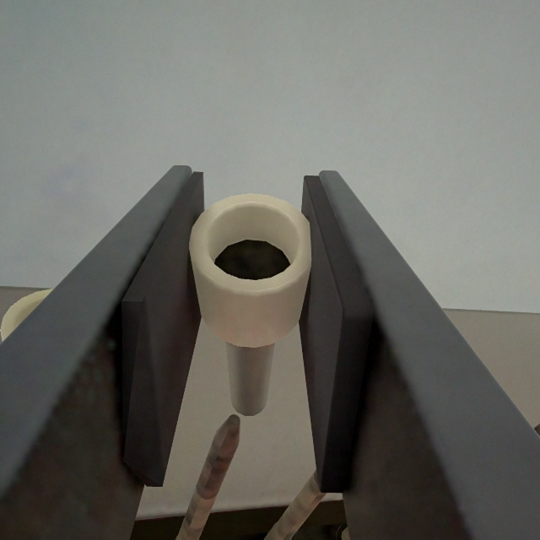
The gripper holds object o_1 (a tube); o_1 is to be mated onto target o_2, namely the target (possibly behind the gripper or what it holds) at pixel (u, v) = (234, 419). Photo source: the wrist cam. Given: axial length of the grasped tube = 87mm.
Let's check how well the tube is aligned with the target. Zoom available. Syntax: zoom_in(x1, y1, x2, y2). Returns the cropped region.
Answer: zoom_in(170, 340, 290, 460)
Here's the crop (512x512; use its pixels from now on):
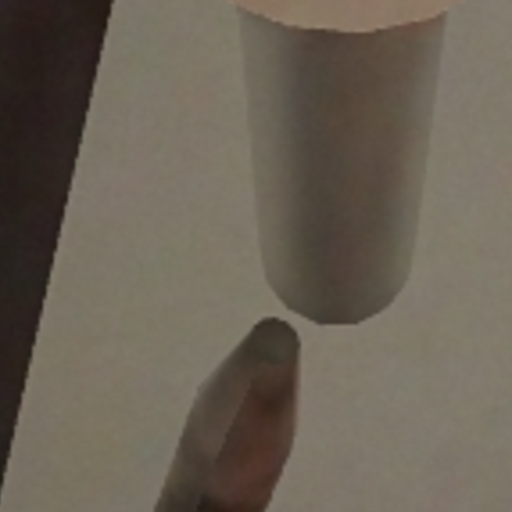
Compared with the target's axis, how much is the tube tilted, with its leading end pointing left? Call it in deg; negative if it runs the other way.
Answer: -6
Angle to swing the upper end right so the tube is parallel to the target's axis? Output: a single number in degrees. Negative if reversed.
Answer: +6
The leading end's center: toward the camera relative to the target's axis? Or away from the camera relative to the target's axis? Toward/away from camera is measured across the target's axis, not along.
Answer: away
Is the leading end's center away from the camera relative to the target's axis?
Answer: yes
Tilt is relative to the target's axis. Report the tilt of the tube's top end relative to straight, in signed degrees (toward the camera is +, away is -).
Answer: +19°
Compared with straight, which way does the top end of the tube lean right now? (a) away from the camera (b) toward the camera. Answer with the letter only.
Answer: b
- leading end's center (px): [337, 246]
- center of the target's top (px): [273, 341]
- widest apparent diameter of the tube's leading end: 156 px
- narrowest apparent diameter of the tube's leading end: 152 px
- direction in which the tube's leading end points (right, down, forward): [-0.05, 0.55, 0.83]
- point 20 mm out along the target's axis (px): [331, 192]
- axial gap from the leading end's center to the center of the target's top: 4.9 mm
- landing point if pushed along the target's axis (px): [323, 280]
